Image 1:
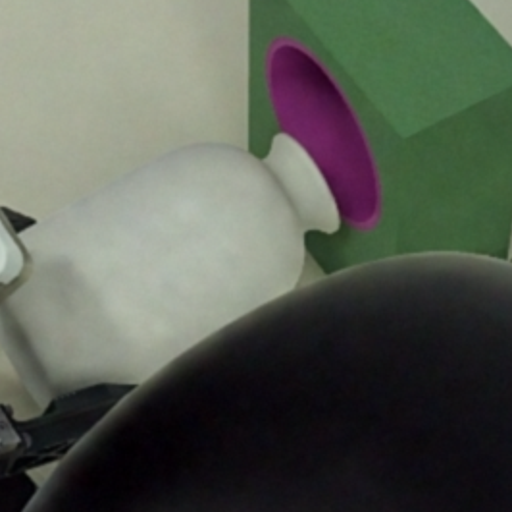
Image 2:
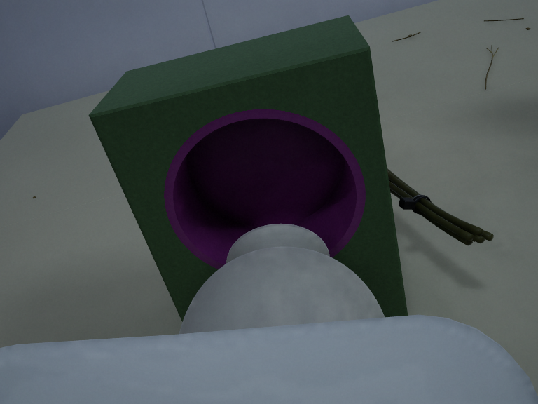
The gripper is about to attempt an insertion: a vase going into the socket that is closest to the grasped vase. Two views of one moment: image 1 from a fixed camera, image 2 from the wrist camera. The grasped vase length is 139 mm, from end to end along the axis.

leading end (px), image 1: [308, 181]
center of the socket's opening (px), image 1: [322, 134]
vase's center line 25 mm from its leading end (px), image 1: [256, 211]
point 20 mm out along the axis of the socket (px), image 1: [279, 155]
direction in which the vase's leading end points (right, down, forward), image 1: [0.86, -0.47, 0.19]
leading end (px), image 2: [278, 263]
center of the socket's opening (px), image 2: [264, 203]
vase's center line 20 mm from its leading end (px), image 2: [280, 296]
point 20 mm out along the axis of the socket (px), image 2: [264, 229]
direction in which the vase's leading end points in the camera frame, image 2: [-0.03, -0.59, 0.81]
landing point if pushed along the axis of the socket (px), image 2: [278, 256]
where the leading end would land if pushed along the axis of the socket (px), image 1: [318, 176]
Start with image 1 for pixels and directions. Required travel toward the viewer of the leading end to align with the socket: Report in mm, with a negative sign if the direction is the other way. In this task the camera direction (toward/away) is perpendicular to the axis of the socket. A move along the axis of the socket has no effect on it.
25
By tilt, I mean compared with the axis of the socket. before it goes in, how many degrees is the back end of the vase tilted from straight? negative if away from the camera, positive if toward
-4°
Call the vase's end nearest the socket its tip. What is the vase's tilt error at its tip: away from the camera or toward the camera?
The tip is off by 4° toward the camera.
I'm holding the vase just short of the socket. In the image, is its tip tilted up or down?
Up
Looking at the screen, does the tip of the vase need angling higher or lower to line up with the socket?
Lower
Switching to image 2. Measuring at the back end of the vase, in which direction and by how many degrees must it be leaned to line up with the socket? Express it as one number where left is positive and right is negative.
+2°
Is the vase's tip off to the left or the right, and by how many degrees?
The left, 2°
